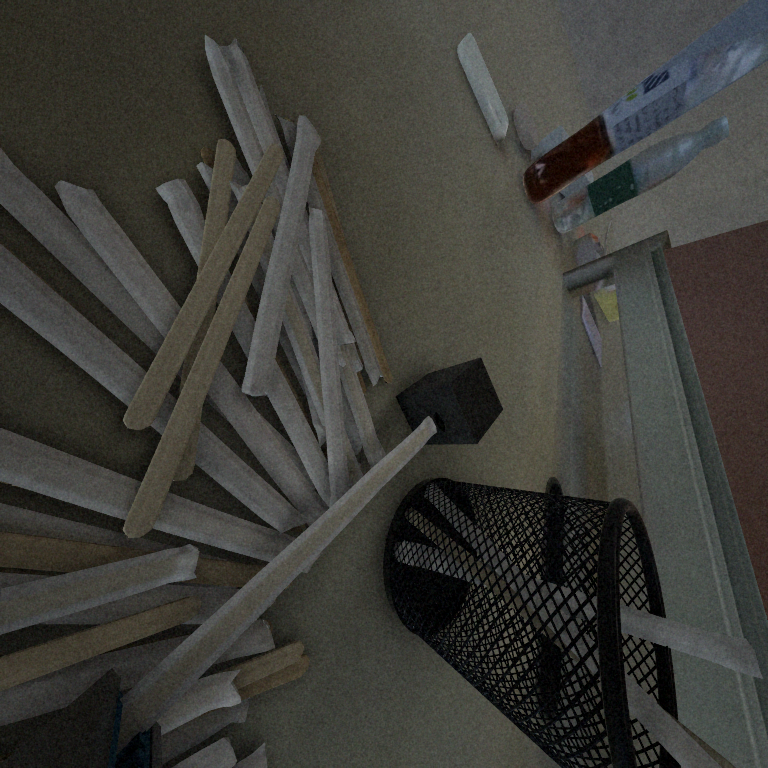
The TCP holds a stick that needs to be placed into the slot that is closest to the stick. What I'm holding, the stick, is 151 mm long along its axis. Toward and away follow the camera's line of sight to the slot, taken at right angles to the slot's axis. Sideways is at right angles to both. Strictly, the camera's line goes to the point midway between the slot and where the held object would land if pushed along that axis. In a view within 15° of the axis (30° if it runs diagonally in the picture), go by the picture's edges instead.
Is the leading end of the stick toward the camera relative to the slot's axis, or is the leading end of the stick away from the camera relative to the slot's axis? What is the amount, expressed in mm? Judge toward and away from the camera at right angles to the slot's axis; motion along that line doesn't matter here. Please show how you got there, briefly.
Leading end at (433, 423), slot at (439, 422)
Gap along the axis ≈ 7.4 mm
Pushed straight in, it lands at (440, 416)
Its miss has a component of 4.1 px toward the camera
Scale that way ≈ 1.23 px/mm
Offset = 4.1 / 1.23 = 3.3 mm
Final answer: toward, 3.3 mm
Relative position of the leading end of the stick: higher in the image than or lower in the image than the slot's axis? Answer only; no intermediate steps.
higher
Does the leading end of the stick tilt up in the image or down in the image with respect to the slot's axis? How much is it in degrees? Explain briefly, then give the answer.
Leading end at (433, 423)
50 mm back along its center line: (369, 485)
If it were straight, that would be at (368, 484)
The difference has a component of 0.8 px down in the image
At about 2.48 px/mm, that's 0.8 / 2.48 = 0.3 mm
Its tail end leans asin(0.3 / 50) = 0° that way
Final answer: 0°
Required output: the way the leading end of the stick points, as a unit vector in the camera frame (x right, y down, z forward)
[0.66, -0.41, 0.63]
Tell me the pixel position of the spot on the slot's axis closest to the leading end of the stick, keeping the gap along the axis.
(432, 428)
